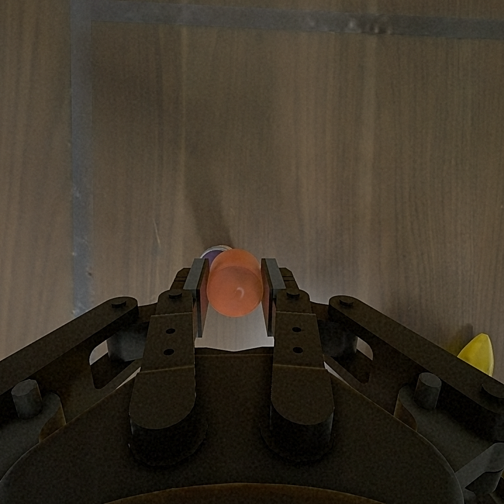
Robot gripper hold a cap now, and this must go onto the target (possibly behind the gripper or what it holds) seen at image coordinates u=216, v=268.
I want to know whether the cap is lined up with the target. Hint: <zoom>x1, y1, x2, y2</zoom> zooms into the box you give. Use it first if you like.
<zoom>160, 210, 300, 350</zoom>
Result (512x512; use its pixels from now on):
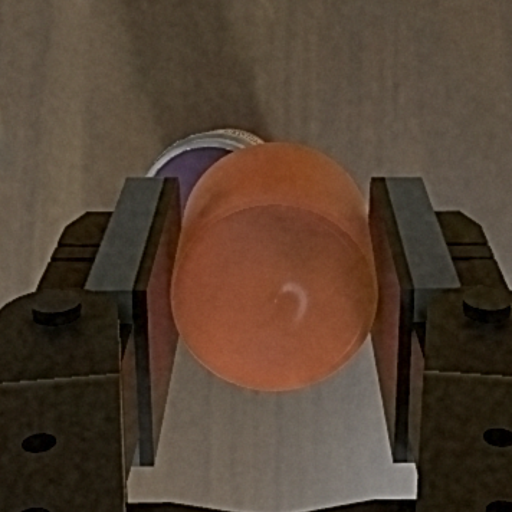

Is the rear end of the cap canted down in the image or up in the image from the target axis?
Down

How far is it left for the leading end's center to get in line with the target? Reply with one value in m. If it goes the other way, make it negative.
0.0116

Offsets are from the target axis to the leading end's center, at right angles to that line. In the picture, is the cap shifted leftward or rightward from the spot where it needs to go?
It's shifted rightward.
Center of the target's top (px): [208, 212]
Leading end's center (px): [276, 231]
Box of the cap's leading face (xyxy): [182, 142, 368, 316]
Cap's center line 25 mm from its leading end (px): [274, 301]
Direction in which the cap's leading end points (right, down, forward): [-0.04, -0.29, 0.96]

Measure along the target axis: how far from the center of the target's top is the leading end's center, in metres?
Can't tell exactly from nearly end-on: about 0.0200 to 0.0410 m. A look from the side would settle it.
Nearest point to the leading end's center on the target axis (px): [196, 229]
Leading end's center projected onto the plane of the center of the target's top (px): [276, 214]
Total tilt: 15°
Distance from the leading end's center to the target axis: 0.0116 m
